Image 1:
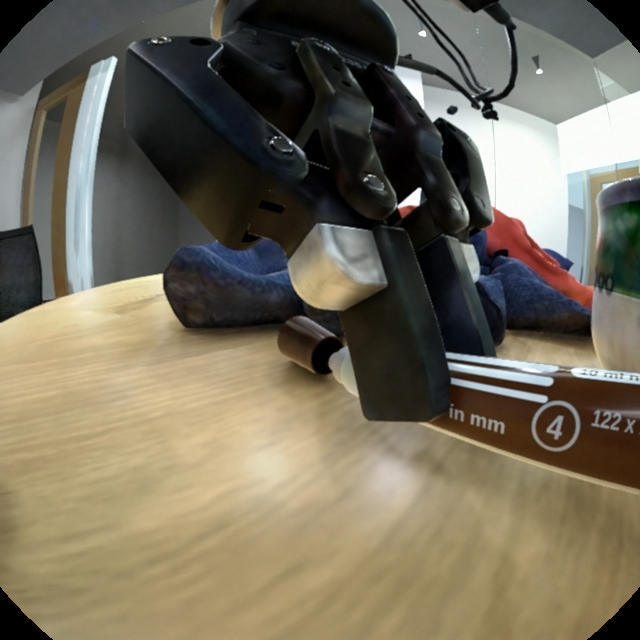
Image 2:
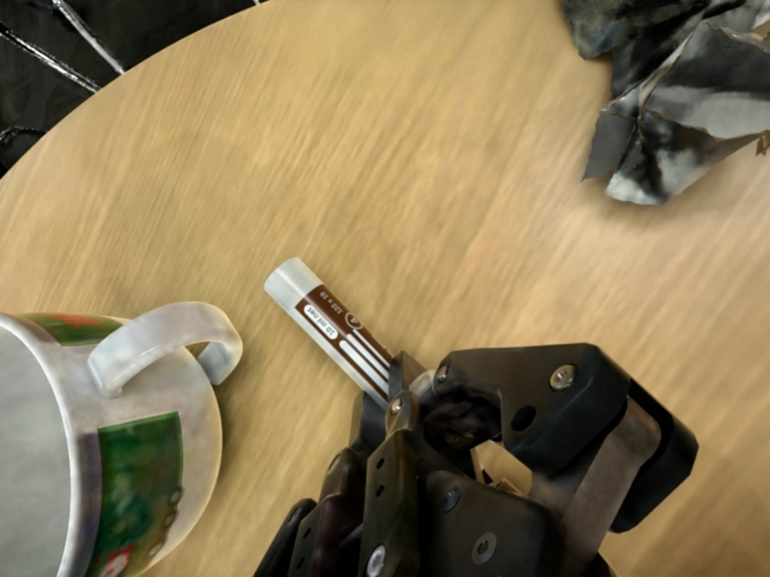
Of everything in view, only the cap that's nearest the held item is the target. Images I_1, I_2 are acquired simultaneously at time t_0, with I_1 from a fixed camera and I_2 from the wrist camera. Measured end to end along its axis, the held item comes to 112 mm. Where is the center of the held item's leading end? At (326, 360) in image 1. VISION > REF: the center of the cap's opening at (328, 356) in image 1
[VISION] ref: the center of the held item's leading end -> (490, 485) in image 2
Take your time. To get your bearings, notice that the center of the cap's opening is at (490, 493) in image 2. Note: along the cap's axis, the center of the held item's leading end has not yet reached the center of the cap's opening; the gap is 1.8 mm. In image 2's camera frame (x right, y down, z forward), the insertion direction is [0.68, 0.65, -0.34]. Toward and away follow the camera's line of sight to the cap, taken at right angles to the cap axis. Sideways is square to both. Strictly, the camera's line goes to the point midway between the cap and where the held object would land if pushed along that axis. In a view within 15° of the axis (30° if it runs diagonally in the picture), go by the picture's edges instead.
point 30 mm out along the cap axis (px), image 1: (388, 390)
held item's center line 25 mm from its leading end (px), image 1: (371, 373)
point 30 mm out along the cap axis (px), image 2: (431, 432)
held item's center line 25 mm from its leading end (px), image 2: (441, 435)
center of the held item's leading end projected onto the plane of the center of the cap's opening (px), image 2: (494, 489)
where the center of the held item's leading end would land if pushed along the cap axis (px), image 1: (323, 358)

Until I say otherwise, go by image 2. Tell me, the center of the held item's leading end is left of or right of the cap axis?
right

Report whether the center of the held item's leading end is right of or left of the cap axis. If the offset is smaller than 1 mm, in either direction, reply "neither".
right

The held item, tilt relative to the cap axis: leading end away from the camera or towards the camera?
away

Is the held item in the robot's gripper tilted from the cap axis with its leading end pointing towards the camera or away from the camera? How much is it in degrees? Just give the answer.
13° away

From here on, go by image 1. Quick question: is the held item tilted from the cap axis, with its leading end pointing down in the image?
yes

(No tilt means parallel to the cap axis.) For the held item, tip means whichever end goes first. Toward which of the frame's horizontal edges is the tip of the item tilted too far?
Toward the bottom edge
